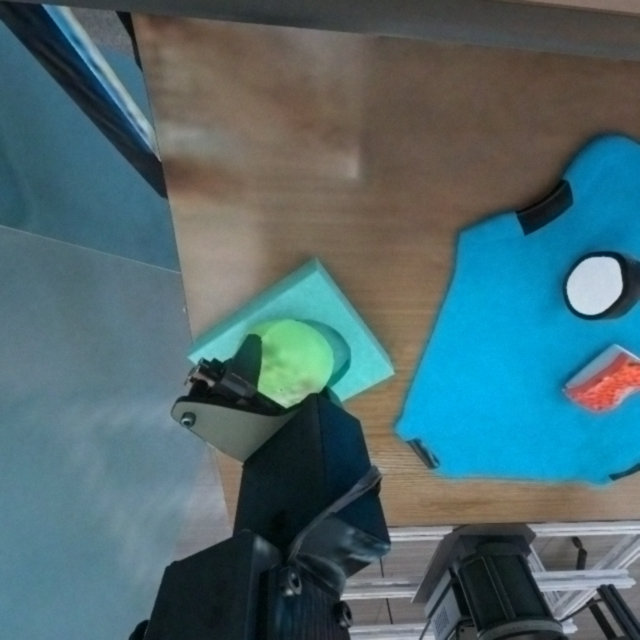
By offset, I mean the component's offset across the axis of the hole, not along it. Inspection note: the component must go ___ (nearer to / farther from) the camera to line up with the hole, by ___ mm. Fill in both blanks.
Farther from, 6.3 mm
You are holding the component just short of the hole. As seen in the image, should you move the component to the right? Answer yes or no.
Yes
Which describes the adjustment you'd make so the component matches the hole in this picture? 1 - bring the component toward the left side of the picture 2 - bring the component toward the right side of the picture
2
